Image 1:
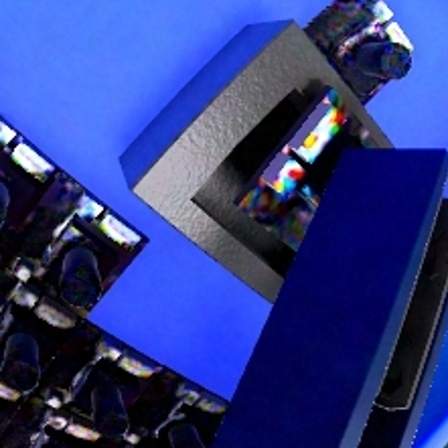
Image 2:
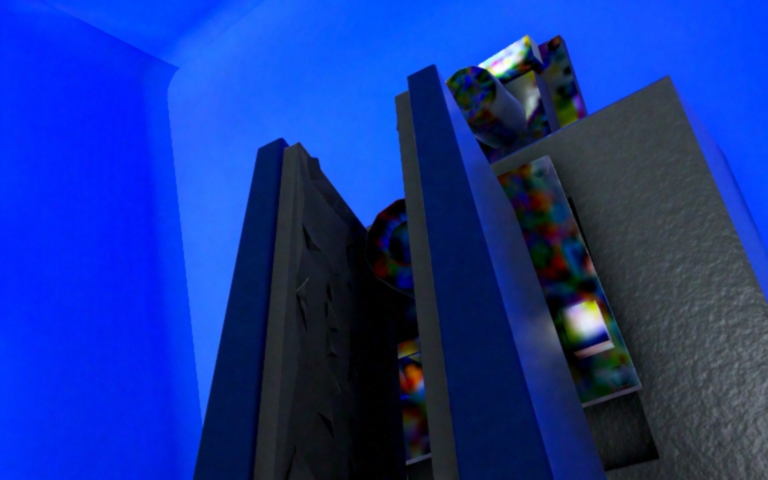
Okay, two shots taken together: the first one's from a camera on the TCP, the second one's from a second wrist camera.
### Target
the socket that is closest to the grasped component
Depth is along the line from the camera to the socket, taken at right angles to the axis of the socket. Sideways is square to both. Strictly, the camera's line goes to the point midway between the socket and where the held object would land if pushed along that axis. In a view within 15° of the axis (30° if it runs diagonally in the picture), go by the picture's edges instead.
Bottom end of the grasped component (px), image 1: (319, 181)
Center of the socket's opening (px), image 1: (290, 189)
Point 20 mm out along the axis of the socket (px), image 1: (323, 211)
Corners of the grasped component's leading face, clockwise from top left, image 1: (326, 84), (389, 165), (314, 265), (231, 202)
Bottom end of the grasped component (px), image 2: (476, 311)
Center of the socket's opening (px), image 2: (491, 360)
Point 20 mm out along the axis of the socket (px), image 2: (422, 346)
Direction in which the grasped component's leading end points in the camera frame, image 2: [0.42, 0.34, 0.84]
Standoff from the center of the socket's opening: 5 mm
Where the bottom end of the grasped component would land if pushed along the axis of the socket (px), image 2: (492, 315)
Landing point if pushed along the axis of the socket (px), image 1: (311, 177)

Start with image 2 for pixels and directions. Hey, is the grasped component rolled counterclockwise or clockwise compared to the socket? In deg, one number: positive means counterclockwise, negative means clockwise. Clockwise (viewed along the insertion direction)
3

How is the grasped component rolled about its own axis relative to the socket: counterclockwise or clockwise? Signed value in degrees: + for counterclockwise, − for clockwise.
3

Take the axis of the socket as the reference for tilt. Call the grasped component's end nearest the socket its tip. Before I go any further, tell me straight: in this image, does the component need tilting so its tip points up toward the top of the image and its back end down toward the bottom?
Yes

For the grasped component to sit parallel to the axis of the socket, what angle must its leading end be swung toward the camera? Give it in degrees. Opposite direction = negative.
9

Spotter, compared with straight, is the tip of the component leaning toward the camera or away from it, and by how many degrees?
Away from the camera, 9°

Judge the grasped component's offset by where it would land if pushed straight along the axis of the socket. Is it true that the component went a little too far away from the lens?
Yes

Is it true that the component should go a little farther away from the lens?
No

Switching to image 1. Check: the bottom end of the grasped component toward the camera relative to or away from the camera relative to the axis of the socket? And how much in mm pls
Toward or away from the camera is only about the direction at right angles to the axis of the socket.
Away, 4 mm

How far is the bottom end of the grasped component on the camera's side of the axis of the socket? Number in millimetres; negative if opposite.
-4
